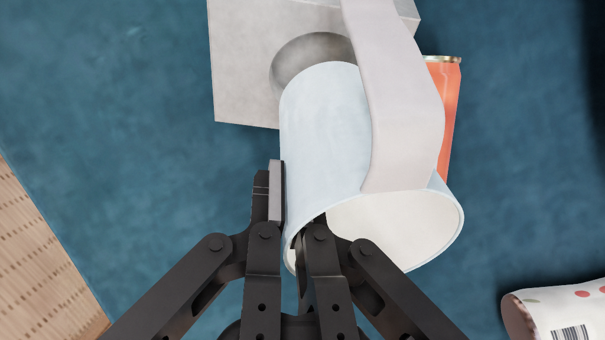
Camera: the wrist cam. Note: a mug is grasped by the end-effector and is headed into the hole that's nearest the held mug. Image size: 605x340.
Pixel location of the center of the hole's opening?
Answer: (320, 80)

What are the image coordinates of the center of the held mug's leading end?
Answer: (327, 104)

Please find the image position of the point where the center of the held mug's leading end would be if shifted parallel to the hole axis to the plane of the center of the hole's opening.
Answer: (327, 92)

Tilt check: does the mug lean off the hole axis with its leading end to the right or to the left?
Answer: Left

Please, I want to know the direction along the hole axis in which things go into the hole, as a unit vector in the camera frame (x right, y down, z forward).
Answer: [0.03, -0.77, 0.64]

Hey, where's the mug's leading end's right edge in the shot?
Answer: (374, 97)

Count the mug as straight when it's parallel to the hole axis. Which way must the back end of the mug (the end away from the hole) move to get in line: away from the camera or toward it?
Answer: Away from the camera

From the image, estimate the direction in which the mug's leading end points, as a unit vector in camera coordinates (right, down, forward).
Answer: [-0.15, -0.73, 0.67]

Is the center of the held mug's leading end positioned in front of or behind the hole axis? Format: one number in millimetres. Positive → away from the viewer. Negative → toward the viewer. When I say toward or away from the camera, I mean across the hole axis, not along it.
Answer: 9.5

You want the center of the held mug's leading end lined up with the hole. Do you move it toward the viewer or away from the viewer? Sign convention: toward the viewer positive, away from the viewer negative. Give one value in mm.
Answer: 9.5

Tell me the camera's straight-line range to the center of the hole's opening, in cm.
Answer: 22.9 cm
